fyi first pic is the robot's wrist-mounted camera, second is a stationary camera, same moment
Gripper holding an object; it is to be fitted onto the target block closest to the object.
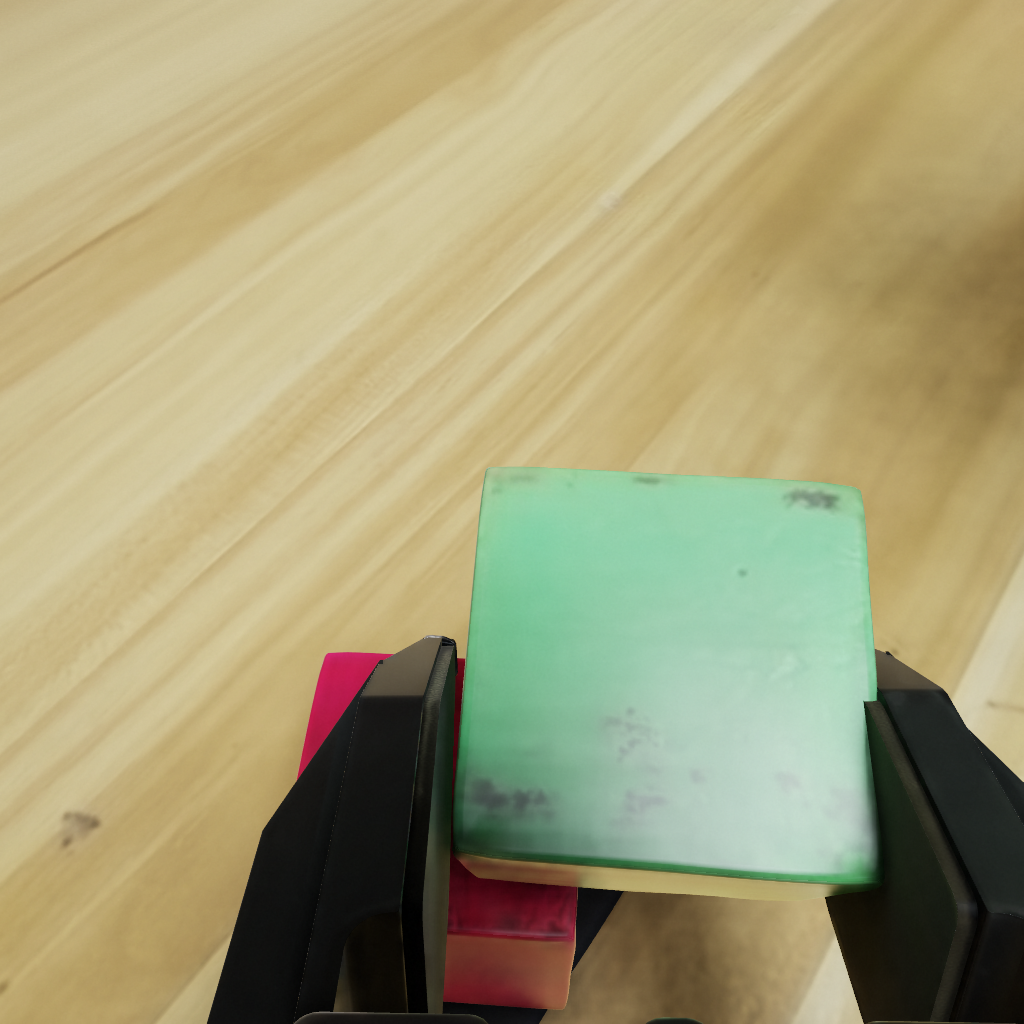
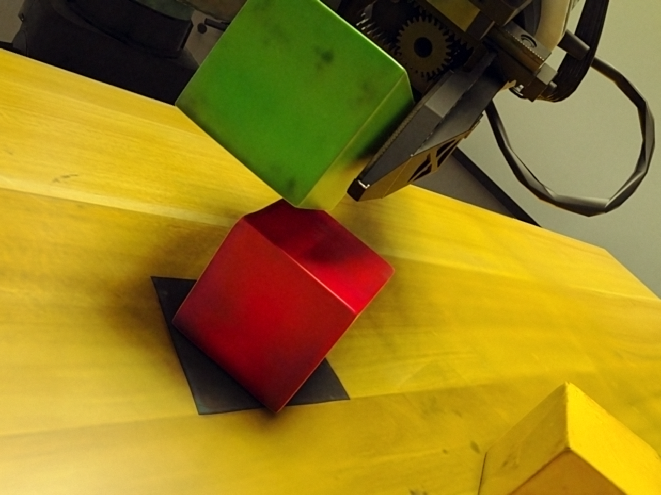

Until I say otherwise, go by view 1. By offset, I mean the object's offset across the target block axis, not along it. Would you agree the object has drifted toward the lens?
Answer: No
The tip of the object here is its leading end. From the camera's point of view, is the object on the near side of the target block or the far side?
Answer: The far side.
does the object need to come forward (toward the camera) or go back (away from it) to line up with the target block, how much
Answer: forward, 5 mm
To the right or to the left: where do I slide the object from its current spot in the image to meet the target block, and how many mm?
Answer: To the left, 26 mm
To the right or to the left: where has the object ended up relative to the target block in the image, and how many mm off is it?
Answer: To the right, 26 mm
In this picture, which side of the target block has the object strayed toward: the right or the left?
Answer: It has strayed toward the right.
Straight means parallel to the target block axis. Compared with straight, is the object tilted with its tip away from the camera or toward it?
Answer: It's tilted with its tip away from the camera.
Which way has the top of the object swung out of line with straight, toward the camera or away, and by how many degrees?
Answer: Toward the camera, 15.1°
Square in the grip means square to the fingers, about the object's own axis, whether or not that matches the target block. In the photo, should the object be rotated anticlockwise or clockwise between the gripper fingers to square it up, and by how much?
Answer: It should be rotated 2.7° anticlockwise between the fingers.
